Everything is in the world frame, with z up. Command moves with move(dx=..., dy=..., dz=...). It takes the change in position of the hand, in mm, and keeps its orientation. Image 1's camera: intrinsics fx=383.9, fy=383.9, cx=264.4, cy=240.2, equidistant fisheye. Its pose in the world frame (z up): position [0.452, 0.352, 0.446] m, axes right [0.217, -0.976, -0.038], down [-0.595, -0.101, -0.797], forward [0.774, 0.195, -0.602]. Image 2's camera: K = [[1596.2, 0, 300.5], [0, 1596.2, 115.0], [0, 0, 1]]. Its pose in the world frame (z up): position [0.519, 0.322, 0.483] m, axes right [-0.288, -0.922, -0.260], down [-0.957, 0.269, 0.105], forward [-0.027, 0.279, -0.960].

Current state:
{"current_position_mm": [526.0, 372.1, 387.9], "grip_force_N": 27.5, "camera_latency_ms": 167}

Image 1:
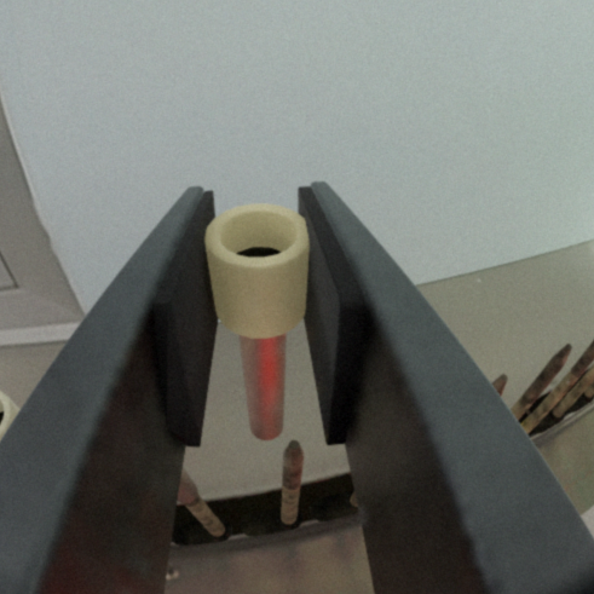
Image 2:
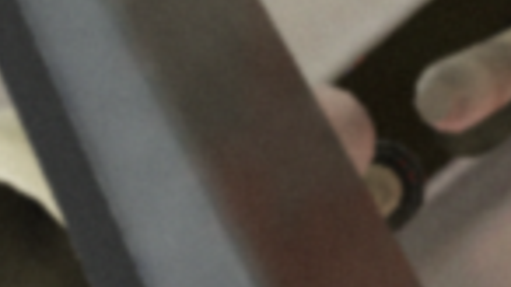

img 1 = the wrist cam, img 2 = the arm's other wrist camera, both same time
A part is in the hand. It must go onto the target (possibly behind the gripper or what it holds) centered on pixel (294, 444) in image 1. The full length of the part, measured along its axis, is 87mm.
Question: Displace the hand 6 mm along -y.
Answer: move(dx=0.0, dy=-6.0, dz=0.0)
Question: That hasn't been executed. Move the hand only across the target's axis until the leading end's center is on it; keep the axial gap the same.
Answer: move(dx=-0.4, dy=-10.4, dz=0.0)
